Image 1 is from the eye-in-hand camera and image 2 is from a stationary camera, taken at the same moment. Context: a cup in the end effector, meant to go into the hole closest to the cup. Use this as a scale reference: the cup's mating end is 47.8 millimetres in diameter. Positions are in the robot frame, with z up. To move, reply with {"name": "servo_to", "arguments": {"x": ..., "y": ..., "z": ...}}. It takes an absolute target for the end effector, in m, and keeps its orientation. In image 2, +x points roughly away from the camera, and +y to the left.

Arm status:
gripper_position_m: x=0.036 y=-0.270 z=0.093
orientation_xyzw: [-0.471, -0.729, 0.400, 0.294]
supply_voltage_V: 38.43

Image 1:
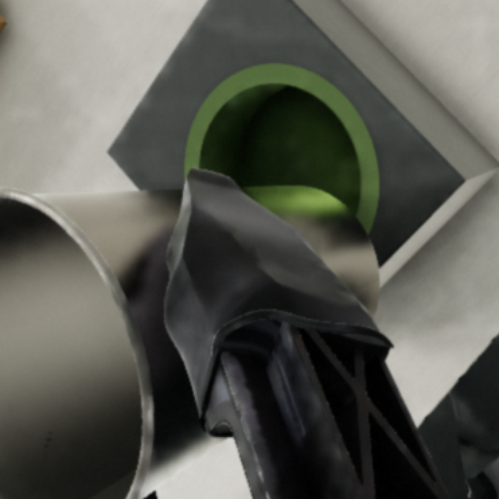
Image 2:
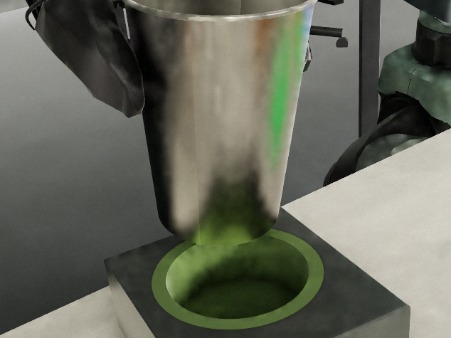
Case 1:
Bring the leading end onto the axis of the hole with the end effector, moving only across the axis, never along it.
{"name": "servo_to", "arguments": {"x": 0.010, "y": -0.272, "z": 0.093}}
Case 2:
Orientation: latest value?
[-0.471, -0.729, 0.400, 0.294]
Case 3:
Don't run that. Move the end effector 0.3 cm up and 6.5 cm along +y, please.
{"name": "servo_to", "arguments": {"x": 0.036, "y": -0.205, "z": 0.096}}
